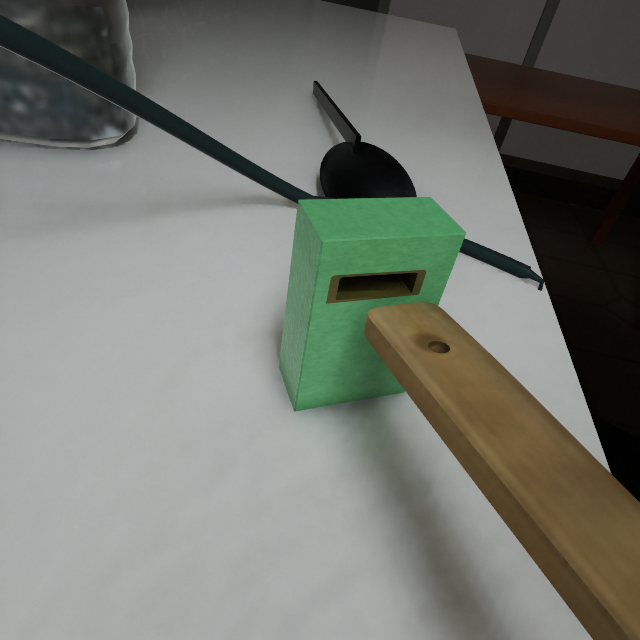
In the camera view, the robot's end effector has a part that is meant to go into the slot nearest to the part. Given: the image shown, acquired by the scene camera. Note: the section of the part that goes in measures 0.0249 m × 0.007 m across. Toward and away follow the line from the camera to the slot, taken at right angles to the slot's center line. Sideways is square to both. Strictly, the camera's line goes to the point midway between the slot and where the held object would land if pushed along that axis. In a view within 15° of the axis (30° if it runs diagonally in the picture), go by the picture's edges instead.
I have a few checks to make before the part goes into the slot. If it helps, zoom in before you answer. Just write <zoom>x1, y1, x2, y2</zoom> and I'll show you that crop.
<zoom>280, 240, 640, 600</zoom>
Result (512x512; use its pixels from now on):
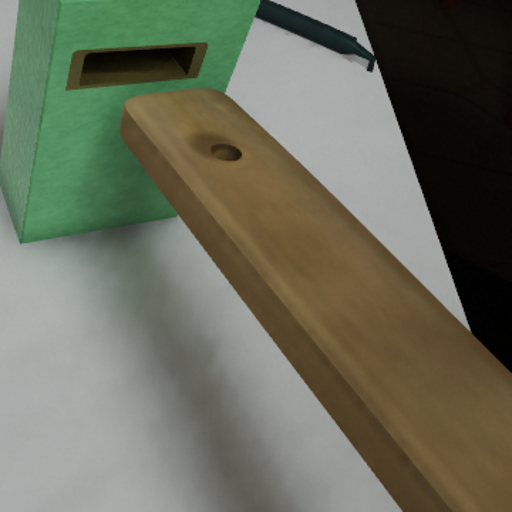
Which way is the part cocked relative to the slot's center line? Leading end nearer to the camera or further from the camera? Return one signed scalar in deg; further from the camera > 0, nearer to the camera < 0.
5
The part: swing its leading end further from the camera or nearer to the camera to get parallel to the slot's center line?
nearer
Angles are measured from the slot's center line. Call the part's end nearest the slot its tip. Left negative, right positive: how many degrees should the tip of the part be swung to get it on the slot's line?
6°
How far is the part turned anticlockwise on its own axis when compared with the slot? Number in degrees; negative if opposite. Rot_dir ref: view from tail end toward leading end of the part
1
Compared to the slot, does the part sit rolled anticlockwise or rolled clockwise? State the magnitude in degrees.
1 degree anticlockwise
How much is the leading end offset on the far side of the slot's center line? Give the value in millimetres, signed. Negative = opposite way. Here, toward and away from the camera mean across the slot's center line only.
4.8
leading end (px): [165, 102]
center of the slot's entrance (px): [138, 64]
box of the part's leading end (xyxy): [118, 85, 208, 122]
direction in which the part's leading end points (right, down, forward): [-0.35, -0.55, 0.76]
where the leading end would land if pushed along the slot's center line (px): [148, 76]
